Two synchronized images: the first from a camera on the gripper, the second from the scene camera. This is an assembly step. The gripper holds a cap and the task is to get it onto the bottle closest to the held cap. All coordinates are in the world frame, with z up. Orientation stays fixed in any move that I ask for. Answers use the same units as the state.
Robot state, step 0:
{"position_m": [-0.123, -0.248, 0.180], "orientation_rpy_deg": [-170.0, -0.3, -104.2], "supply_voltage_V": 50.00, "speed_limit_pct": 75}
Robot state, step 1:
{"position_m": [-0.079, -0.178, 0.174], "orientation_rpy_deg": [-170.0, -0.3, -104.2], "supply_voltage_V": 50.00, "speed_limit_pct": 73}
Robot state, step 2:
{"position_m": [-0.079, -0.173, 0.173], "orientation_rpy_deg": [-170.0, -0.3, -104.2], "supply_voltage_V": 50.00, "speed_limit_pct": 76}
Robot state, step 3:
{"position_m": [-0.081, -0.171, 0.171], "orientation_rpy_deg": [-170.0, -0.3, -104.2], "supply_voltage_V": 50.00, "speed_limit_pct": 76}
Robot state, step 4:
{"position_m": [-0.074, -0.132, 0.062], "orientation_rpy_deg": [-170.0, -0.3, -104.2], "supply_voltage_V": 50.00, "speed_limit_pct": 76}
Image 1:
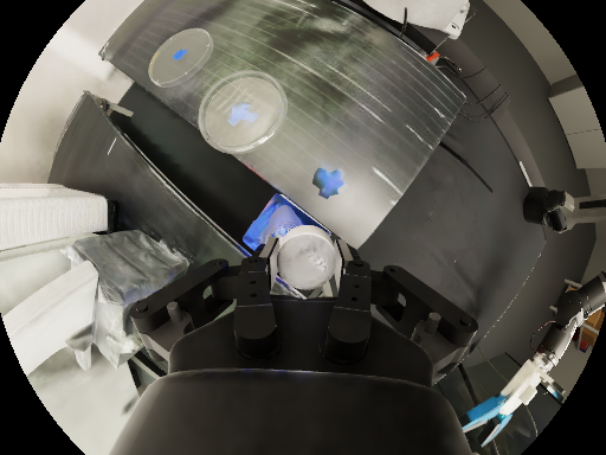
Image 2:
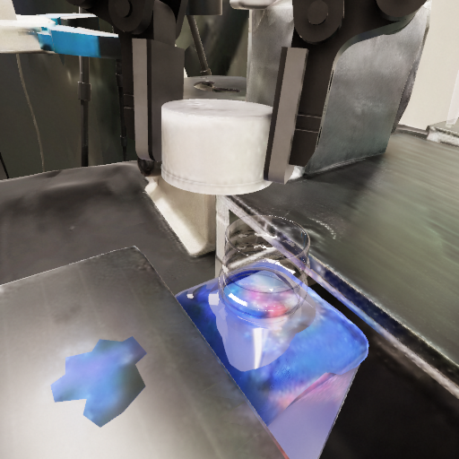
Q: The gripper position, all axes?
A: [-0.074, -0.132, 0.062]

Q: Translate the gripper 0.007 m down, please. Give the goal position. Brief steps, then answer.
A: Now at [-0.074, -0.132, 0.062]
Move by [0.000, 0.000, -0.007]
x: -0.074 + 0.000 = -0.074
y: -0.132 + 0.000 = -0.132
z: 0.062 - 0.007 = 0.055
Final answer: [-0.074, -0.132, 0.055]

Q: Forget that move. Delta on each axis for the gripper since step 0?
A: [0.049, 0.116, -0.118]

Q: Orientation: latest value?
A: [-170.0, -0.3, -104.2]
